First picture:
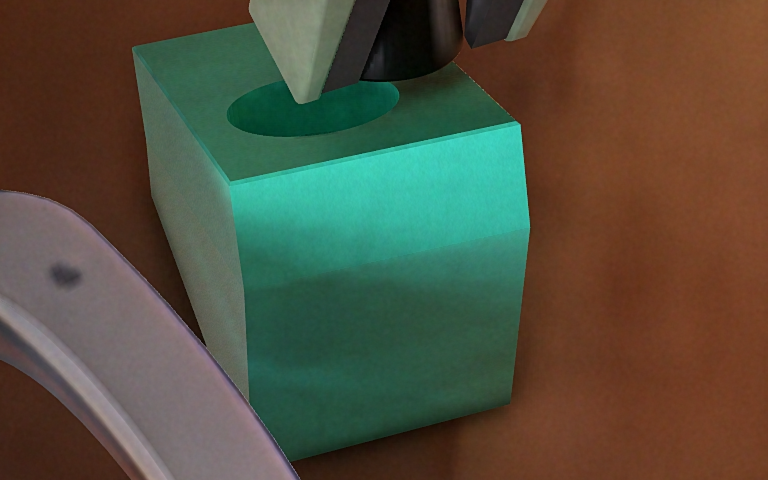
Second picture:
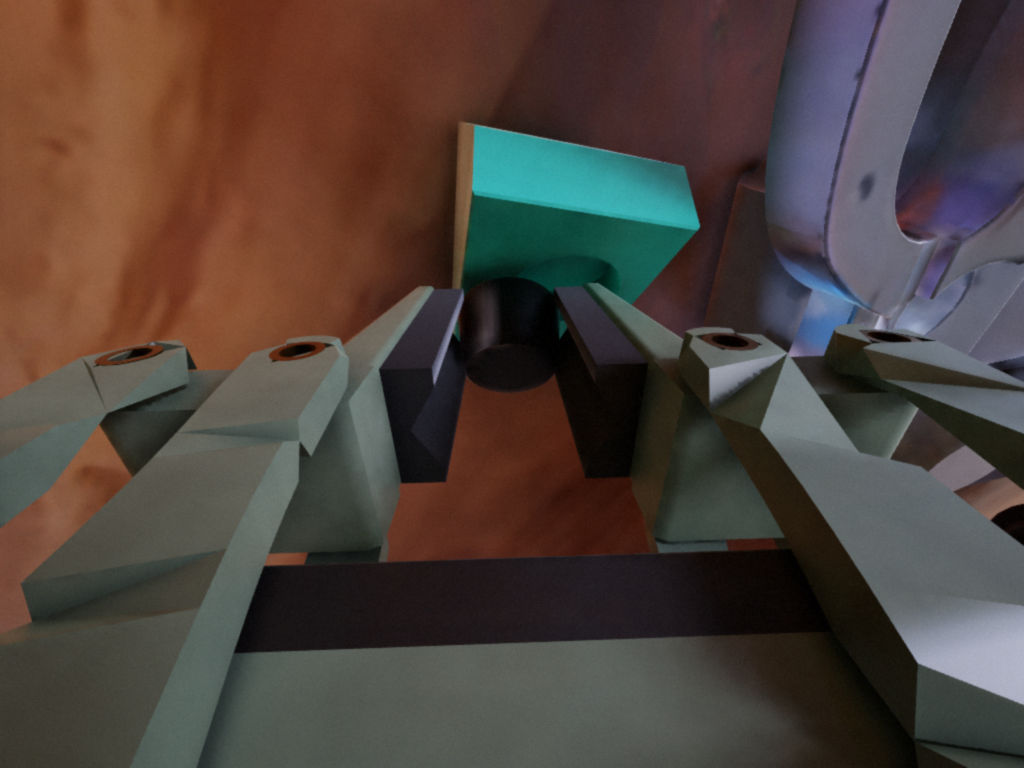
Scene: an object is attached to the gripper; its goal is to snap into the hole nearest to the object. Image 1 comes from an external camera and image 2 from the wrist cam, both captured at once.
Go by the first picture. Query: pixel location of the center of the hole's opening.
(312, 104)

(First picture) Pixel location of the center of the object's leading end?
(386, 45)

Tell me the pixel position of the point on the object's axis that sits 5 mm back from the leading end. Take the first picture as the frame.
(385, 21)

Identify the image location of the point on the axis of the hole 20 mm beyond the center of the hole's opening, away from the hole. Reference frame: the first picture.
(299, 1)

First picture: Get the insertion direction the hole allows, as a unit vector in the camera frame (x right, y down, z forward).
[0.11, 0.91, 0.40]

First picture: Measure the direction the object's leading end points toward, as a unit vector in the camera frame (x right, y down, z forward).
[0.04, 0.84, 0.53]

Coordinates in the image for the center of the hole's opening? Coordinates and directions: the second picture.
(564, 292)

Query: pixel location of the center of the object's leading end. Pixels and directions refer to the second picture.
(508, 314)

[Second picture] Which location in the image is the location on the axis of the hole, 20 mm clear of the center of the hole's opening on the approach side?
(569, 353)

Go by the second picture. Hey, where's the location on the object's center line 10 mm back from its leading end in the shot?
(509, 341)

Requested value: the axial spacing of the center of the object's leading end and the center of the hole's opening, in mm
7

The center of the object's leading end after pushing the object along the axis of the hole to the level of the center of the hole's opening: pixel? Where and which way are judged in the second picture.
(508, 293)

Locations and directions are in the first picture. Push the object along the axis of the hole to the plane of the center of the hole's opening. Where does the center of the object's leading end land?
(390, 81)

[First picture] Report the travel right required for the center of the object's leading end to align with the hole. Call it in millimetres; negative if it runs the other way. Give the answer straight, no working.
-15

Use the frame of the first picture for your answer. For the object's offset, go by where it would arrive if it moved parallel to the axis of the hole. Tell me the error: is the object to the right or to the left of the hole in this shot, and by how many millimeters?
To the right, 15 millimeters

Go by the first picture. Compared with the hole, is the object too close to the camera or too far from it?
Too far

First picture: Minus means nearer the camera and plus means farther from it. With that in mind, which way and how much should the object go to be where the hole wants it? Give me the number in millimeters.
-7 mm

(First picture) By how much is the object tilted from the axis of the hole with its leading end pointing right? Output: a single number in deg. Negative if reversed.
-3.3

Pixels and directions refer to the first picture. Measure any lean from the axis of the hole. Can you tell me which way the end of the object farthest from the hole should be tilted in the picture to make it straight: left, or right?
Left

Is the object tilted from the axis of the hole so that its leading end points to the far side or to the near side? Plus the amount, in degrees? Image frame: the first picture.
9.1° to the far side

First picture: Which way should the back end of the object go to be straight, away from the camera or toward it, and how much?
Away from the camera, 9.1 degrees.
